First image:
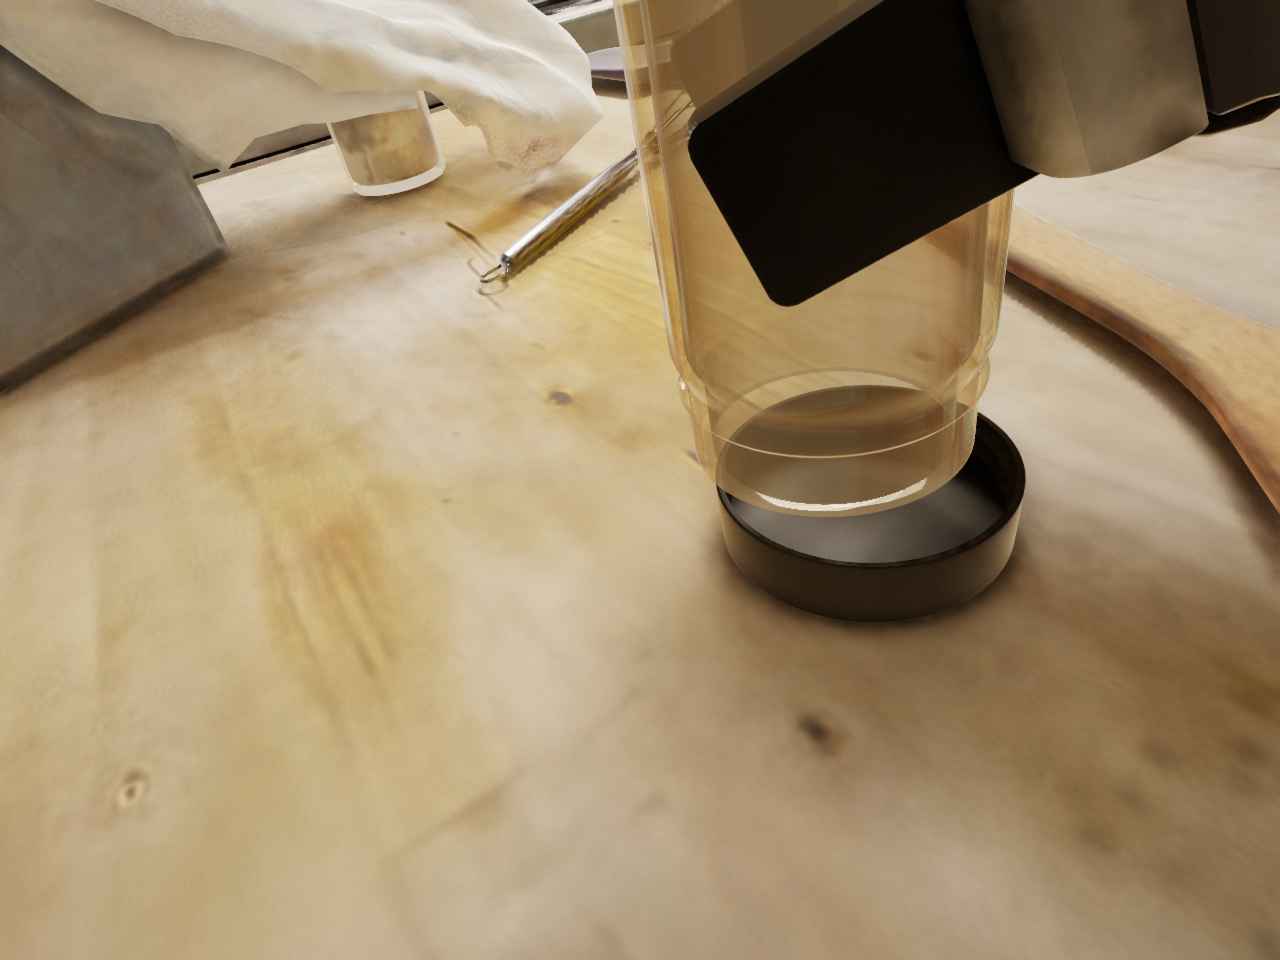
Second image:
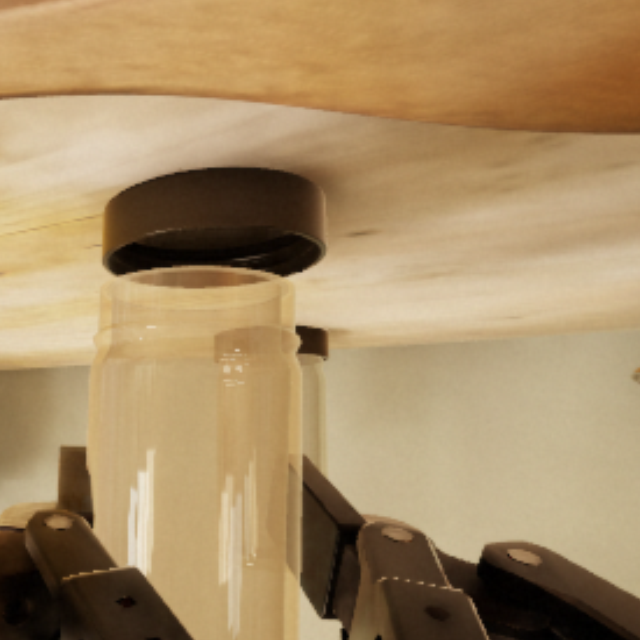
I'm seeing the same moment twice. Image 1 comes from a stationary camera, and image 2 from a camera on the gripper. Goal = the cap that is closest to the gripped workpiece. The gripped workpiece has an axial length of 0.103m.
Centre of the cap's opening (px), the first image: [862, 463]
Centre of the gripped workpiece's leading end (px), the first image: [828, 430]
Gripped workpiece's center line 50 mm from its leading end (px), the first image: [819, 106]
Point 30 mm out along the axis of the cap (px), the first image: [864, 298]
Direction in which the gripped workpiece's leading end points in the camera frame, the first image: [0.17, 0.79, 0.59]
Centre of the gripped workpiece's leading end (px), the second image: [194, 292]
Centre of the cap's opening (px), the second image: [209, 262]
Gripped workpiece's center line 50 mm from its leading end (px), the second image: [188, 506]
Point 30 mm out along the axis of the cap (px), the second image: [210, 392]
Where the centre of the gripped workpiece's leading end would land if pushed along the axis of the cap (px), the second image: [194, 267]
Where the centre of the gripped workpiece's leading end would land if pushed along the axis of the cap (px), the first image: [829, 458]

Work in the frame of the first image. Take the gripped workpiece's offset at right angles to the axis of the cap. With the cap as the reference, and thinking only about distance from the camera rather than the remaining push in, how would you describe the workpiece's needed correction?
Closer to the camera

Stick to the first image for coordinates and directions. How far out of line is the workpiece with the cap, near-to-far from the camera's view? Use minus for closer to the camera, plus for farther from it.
+1.4 mm

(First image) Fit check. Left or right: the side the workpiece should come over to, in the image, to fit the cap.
Right

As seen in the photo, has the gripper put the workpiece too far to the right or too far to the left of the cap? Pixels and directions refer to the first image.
It has put it too far to the left.

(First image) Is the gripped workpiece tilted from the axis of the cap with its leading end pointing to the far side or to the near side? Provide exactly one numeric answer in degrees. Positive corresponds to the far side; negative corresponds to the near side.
-1.4
